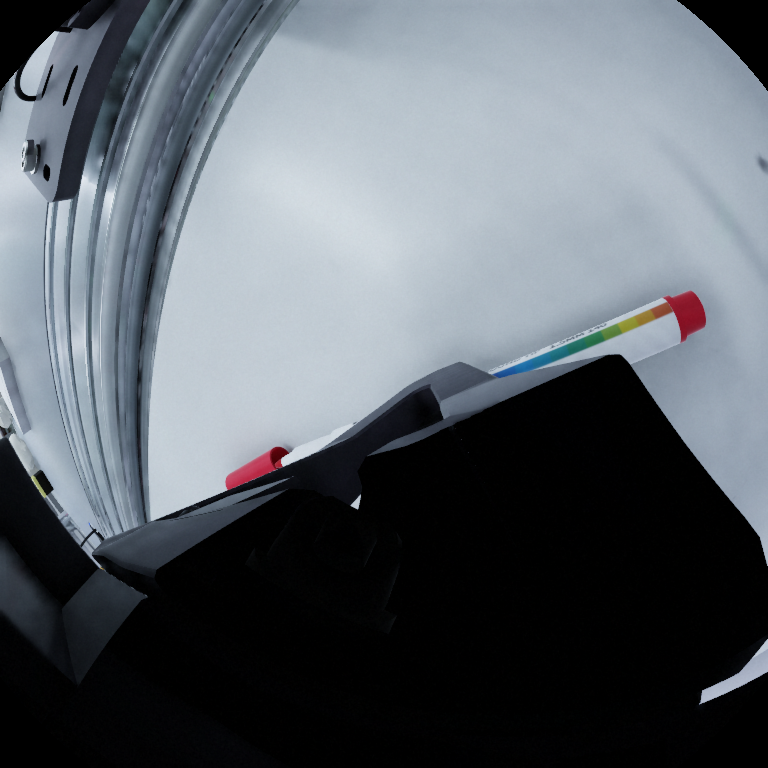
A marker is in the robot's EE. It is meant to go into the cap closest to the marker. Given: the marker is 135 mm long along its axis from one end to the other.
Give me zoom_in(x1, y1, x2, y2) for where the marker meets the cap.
zoom_in(240, 420, 340, 520)
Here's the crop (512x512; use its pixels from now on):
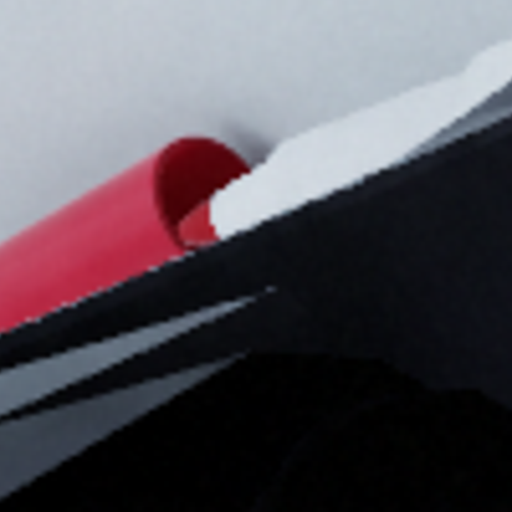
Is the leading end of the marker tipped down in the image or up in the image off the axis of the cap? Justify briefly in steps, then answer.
Leading end at [184, 232]
10 mm back along its center line: [263, 208]
If it were straight, that would be at [260, 189]
The difference has a component of 17.5 px down in the image
At about 14.49 px/mm, that's 17.5 / 14.49 = 1.2 mm
Its rear end leans asin(1.2 / 10) = 7° that way, so its leading end points up in the image
Final answer: Up
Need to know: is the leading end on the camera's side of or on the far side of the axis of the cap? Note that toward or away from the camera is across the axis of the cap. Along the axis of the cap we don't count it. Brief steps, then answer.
Leading end at [184, 232], cap at [211, 201]
Gap along the axis ≈ 0.9 mm
Pushed straight in, it lands at [177, 236]
Its miss has a component of 47.0 px towards the camera
Scale that way ≈ 10.21 px/mm
Offset = 47.0 / 10.21 = 4.6 mm
Final answer: Camera's side
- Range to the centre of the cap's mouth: 13.2 cm
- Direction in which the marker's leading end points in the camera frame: [-0.78, 0.34, 0.53]
